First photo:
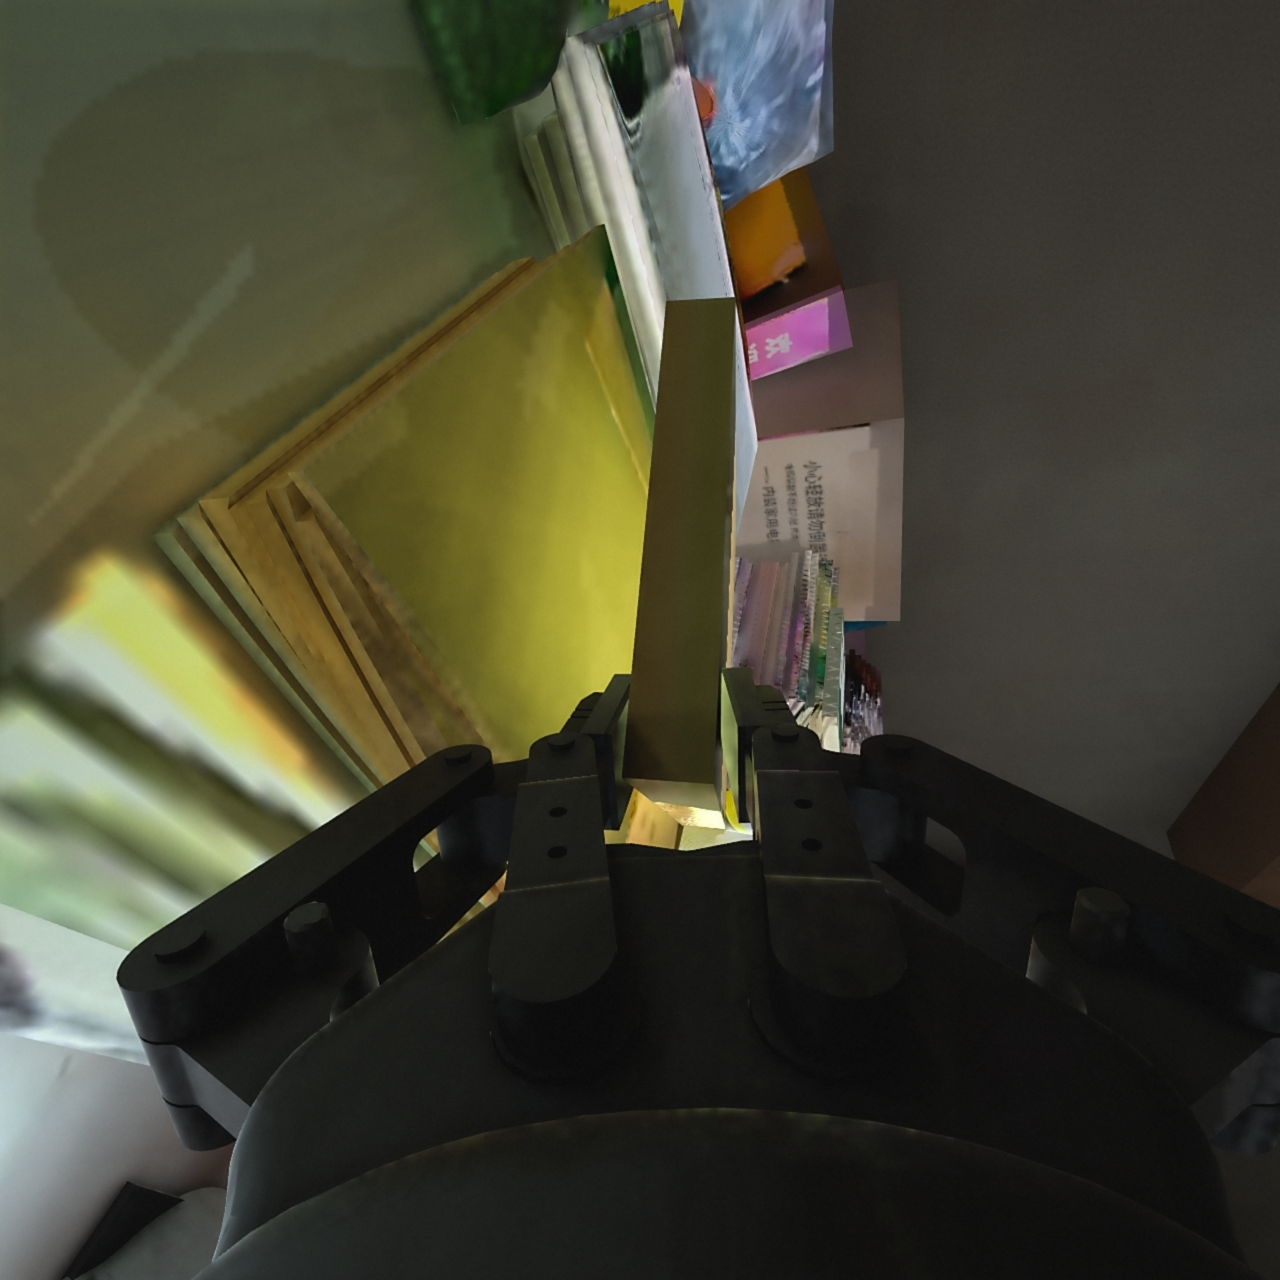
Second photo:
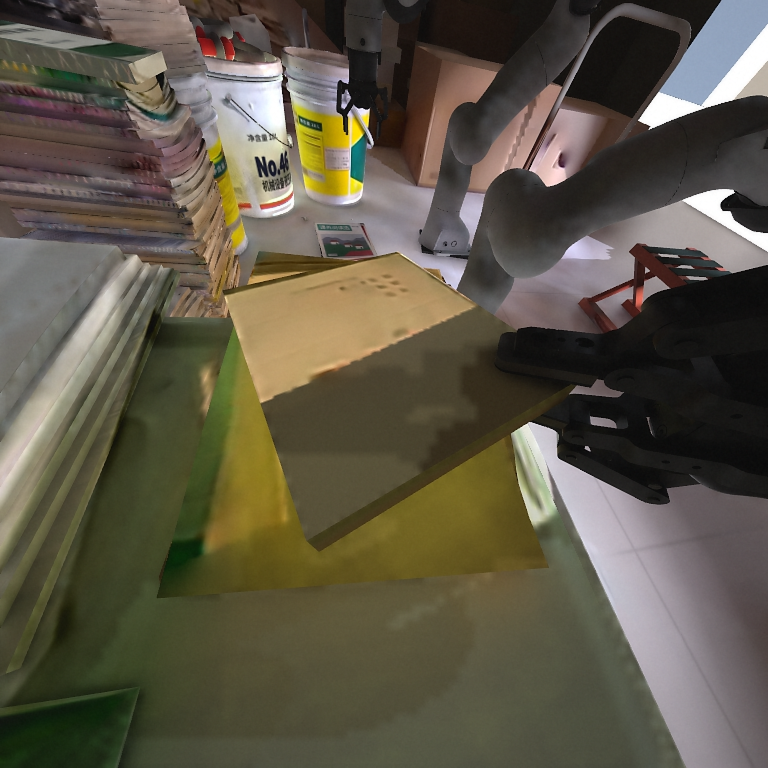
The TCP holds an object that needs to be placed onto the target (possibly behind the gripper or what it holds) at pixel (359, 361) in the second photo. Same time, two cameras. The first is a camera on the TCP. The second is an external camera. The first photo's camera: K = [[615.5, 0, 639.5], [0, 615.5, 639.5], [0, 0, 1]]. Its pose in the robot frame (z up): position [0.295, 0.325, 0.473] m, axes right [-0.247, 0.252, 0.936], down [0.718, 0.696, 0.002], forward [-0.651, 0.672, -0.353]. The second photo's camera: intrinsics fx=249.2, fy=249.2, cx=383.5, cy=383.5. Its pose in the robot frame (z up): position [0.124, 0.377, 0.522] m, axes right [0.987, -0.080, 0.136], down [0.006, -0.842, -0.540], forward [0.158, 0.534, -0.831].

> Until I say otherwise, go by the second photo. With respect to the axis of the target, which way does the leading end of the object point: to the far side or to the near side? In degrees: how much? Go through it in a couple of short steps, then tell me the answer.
If it were straight, the object would be seen about 41° from end-on
It's seen about 49° from end-on
Its rear end leans 49 - 41 = 8° to the far side, so its leading end points to the near side
Answer: 8° to the near side

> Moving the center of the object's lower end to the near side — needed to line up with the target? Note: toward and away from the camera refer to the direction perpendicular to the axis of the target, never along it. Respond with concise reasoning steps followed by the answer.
The second photo: leading end at (373, 351), target at (359, 361)
The first photo: leading end at (676, 623), target at (632, 627)
Let g be the gap along the axis, d the offset away from the second photo's camera, and s the offset to the right in the second photo
s ≈ 8.1 mm
In the second photo it looks 6.8 mm out along the axis: 0.62 g + 0.79 d - 0.03 s = 6.8
In the first photo it looks 16.0 mm out along the axis: 0.93 g + 0.22 d - 0.29 s = 16.0
Solving: g = 21.6 mm, d = -8.1 mm
Answer: No

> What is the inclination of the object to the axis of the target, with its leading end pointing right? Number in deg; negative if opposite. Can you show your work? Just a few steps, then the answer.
Leading end at (373, 351)
10 mm back along its center line: (373, 338)
If it were straight, that would be at (375, 340)
The difference has a component of 2.4 px left
At about 1.75 px/mm, that's 2.4 / 1.75 = 1.4 mm
Its rear end leans asin(1.4 / 10) = 8° that way, so its leading end points right
Answer: 8

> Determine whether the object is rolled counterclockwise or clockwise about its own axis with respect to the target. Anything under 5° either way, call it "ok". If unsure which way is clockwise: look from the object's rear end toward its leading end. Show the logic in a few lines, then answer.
Across its leading end, its midline runs from (259, 393) to (458, 320)
Matched to the target, that would run from (260, 357) to (480, 345)
So it's rolled about 25° counterclockwise
Answer: Counterclockwise

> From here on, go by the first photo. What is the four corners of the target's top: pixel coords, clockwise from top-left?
(304, 475), (605, 203), (720, 668), (654, 971)

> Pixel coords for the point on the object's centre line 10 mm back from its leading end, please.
(704, 624)

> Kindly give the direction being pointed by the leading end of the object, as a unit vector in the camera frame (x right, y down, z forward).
[-0.99, -0.03, 0.16]

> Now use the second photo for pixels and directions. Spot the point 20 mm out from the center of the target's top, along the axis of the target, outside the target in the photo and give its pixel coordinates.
(361, 341)

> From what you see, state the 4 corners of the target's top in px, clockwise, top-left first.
(258, 251), (443, 266), (548, 565), (133, 617)

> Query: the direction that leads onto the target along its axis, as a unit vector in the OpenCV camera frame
[-0.14, 0.54, 0.83]

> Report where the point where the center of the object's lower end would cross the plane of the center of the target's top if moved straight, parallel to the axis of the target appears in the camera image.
(370, 372)

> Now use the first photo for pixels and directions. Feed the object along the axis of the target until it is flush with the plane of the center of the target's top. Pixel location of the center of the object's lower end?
(621, 623)
